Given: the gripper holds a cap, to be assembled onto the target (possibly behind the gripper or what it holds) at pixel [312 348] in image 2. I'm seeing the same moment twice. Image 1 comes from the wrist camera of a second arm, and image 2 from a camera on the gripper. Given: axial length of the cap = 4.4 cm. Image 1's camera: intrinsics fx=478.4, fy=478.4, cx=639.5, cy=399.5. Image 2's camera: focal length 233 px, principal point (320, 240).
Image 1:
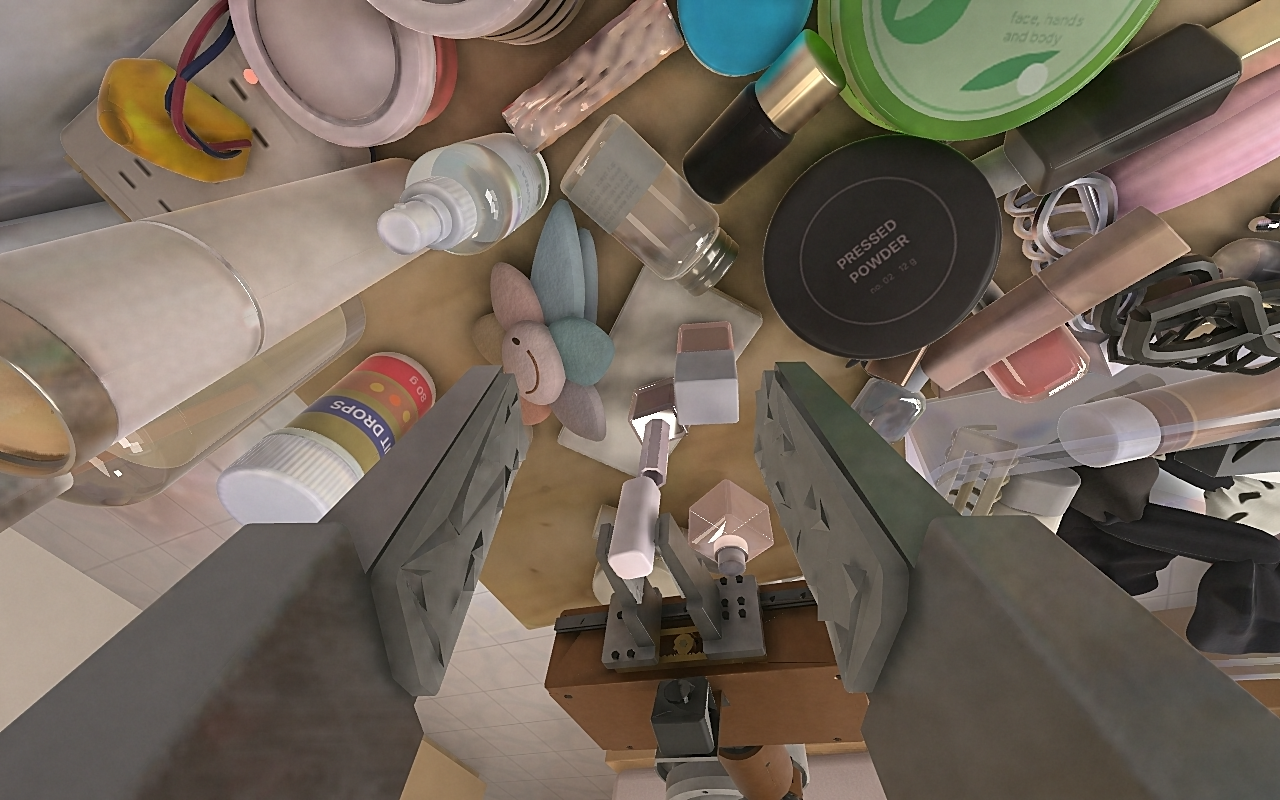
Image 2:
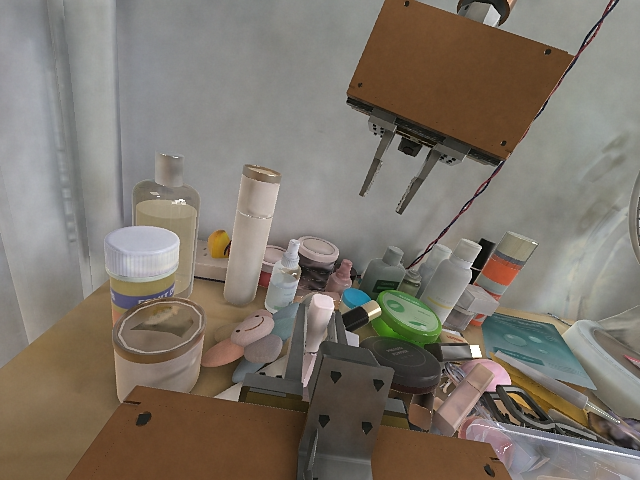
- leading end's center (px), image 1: (641, 490)
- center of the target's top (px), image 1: (651, 478)
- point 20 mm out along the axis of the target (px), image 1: (647, 509)
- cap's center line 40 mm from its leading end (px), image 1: (630, 559)
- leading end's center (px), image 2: (308, 343)
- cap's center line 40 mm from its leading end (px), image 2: (322, 304)
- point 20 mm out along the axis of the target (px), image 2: (319, 330)
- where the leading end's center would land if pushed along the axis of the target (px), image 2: (306, 348)
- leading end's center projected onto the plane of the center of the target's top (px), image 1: (642, 482)

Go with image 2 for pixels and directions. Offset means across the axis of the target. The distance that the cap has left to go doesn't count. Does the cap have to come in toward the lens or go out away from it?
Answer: out
